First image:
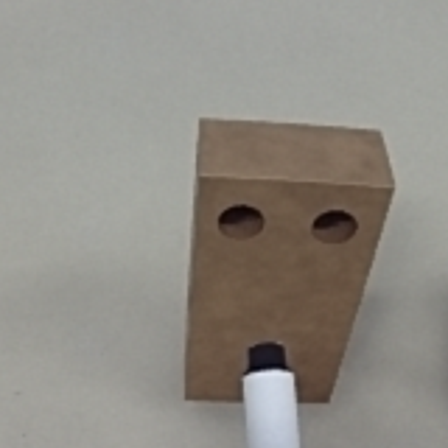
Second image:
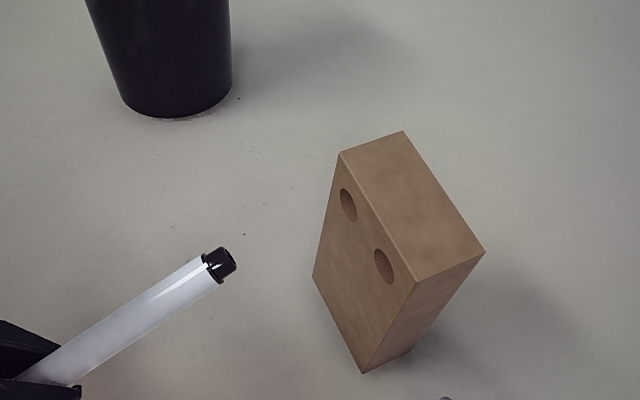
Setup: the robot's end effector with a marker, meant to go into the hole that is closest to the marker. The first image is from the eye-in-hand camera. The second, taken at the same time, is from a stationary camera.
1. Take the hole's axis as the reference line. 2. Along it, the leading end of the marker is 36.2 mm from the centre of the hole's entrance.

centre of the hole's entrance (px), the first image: (241, 222)
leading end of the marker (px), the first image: (265, 347)
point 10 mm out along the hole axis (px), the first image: (242, 255)
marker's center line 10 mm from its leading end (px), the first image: (270, 399)
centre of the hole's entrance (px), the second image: (348, 205)
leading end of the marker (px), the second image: (230, 256)
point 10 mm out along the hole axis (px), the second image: (316, 217)
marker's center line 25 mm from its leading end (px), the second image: (148, 311)
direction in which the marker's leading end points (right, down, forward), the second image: [0.83, -0.55, 0.01]
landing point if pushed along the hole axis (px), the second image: (354, 209)
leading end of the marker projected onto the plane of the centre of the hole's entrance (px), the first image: (256, 215)

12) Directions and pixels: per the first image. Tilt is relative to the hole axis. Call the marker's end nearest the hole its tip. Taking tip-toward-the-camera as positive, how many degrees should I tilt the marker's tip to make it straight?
-22 degrees

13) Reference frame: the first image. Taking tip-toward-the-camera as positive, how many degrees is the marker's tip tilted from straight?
22 degrees

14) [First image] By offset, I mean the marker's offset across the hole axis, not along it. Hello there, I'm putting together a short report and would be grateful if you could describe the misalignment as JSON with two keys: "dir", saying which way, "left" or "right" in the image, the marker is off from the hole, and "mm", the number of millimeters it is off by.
{"dir": "right", "mm": 3.3}

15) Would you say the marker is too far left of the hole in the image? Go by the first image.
No

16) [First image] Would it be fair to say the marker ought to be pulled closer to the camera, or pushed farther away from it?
pushed

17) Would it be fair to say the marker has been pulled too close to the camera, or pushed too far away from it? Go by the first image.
pulled
